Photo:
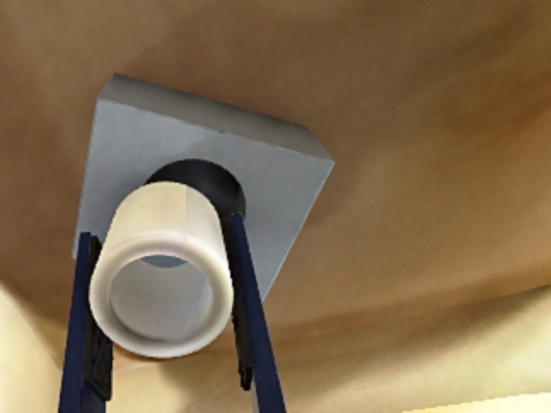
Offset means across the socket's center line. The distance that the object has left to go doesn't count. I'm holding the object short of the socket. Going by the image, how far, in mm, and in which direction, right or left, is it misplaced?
9.5 mm, left
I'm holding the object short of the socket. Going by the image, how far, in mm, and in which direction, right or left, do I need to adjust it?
9.5 mm, right
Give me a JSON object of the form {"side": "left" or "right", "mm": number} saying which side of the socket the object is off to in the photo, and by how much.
{"side": "left", "mm": 9.5}
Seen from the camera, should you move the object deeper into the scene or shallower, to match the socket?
Shallower
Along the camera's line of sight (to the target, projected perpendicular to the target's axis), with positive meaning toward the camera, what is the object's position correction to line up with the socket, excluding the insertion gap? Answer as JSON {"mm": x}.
{"mm": 5.2}
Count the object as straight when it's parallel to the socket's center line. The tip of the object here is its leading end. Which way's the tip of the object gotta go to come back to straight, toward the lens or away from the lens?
Toward
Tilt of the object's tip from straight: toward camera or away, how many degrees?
Away, 4.9°
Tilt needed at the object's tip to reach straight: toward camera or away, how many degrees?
Toward, 4.9°
